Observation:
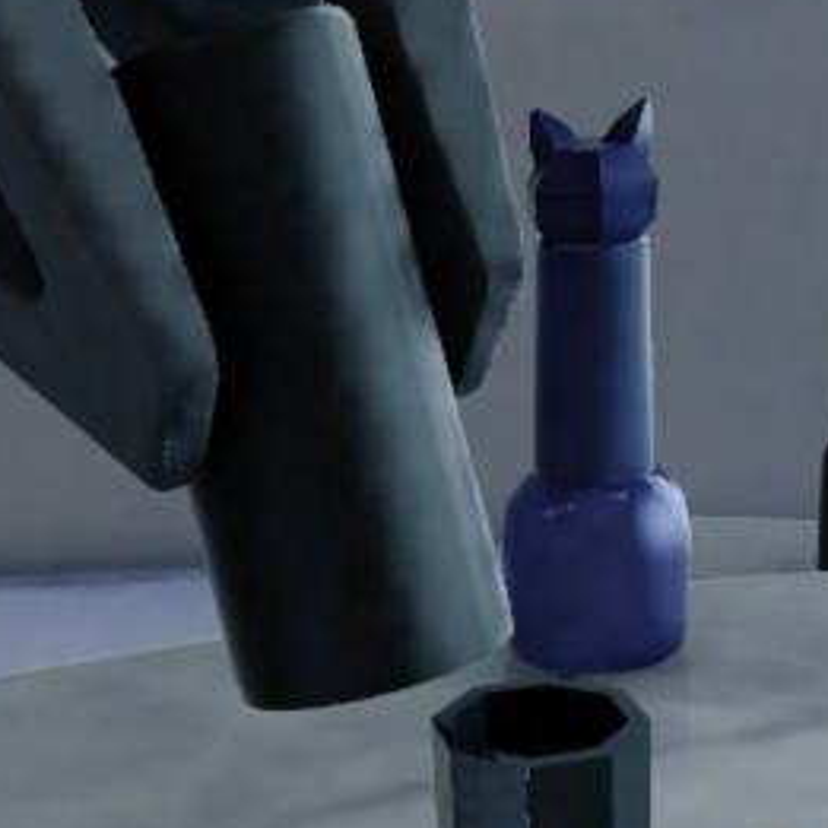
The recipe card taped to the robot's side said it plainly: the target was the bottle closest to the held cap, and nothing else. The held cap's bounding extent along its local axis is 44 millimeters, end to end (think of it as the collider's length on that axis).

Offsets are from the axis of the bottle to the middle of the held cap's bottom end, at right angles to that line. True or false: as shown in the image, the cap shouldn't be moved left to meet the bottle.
True

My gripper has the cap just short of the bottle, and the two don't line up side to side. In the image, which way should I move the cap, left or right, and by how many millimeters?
Right, 12 mm

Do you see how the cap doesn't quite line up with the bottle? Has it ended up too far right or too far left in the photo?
It's ended up too far left.

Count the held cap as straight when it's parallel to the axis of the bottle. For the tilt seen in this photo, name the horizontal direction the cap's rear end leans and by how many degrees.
Left, 11°

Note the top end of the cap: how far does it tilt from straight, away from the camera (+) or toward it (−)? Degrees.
10°

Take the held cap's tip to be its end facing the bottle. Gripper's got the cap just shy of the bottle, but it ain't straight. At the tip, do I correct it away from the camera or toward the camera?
Away
